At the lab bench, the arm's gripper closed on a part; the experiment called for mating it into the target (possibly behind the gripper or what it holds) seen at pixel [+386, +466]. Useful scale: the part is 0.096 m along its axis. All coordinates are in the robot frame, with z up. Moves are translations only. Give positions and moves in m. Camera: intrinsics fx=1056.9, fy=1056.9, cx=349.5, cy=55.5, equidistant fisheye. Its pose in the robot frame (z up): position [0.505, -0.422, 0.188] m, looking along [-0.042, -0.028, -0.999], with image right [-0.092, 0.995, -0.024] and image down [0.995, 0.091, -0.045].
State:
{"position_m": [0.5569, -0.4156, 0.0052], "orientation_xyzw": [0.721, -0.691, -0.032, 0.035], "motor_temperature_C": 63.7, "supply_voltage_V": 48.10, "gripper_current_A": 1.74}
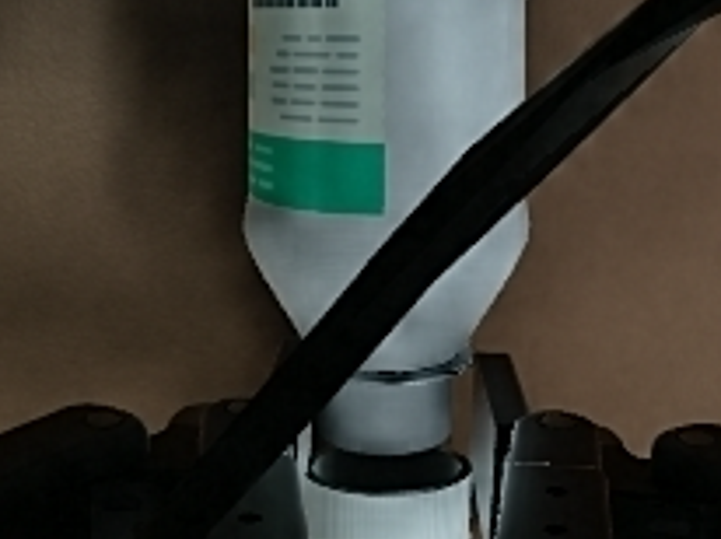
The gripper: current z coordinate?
0.0052
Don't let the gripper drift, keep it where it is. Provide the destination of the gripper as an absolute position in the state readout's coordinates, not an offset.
[0.5569, -0.4156, 0.0052]
